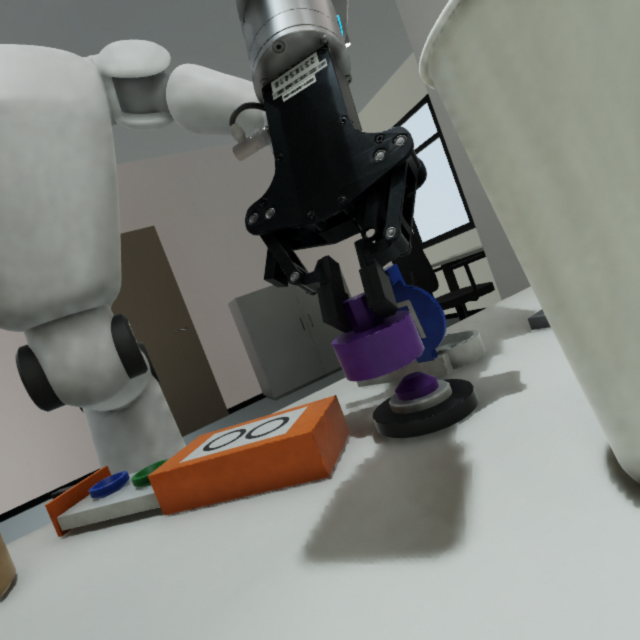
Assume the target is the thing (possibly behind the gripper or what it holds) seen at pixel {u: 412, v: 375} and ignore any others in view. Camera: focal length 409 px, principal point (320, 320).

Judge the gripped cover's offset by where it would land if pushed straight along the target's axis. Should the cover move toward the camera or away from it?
away
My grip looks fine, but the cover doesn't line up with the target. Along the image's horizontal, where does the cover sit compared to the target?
To the left of it.
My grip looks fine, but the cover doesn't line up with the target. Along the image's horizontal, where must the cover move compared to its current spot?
To the right of it.
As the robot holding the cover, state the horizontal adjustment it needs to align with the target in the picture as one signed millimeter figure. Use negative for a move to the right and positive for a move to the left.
-9.7 mm
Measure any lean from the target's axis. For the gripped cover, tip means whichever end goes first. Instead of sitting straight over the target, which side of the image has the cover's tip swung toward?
Right
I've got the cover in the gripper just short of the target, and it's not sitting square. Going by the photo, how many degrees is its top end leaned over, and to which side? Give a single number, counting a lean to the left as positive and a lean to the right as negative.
2°
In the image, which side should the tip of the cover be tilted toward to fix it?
Left
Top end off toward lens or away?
toward
